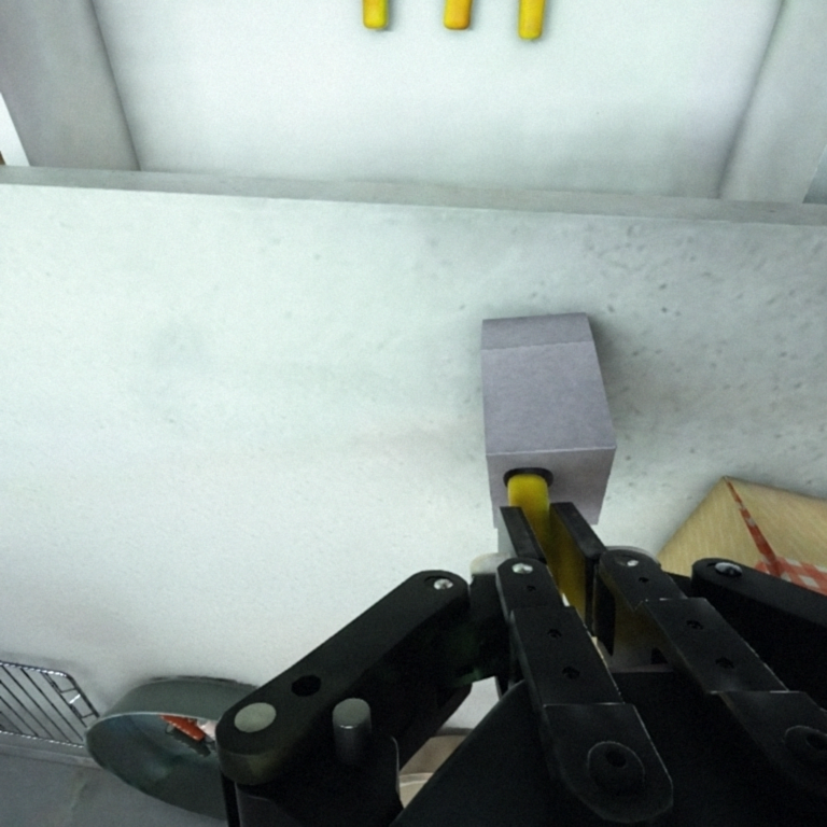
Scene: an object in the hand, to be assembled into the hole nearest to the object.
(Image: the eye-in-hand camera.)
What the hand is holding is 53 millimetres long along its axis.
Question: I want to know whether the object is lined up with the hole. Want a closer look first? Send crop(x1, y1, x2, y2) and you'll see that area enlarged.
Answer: crop(480, 440, 590, 550)
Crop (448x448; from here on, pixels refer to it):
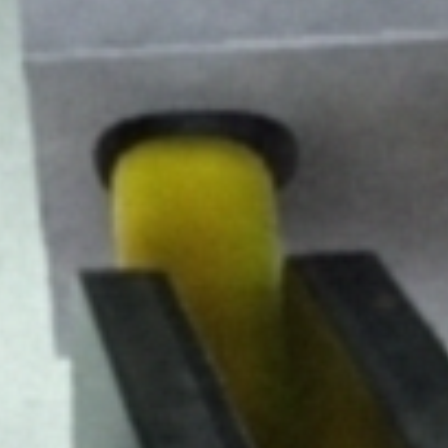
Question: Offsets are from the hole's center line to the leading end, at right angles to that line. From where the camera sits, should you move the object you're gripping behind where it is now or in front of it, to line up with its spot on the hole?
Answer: Behind
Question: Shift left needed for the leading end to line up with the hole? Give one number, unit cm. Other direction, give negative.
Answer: -0.04
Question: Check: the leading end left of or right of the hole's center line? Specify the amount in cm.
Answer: 0.04 cm left
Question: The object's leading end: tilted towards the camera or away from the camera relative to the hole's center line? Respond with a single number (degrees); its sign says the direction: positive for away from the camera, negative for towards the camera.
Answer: -8.1
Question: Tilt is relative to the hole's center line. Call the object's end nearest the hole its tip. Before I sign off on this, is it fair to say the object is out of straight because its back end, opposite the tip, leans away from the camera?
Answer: Yes
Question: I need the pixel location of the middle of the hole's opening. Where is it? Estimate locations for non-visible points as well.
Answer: [194, 160]
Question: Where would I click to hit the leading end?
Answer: [188, 153]
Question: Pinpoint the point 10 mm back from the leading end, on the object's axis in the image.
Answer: [200, 271]
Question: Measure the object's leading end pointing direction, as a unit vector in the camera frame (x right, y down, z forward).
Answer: [0.01, -0.88, 0.48]
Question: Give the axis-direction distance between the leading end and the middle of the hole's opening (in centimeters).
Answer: 0.04
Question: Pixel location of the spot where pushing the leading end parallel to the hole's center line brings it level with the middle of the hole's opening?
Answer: [188, 148]
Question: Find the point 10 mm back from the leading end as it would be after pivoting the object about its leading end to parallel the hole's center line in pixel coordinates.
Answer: [200, 264]
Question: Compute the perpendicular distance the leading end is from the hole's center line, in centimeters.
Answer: 0.21
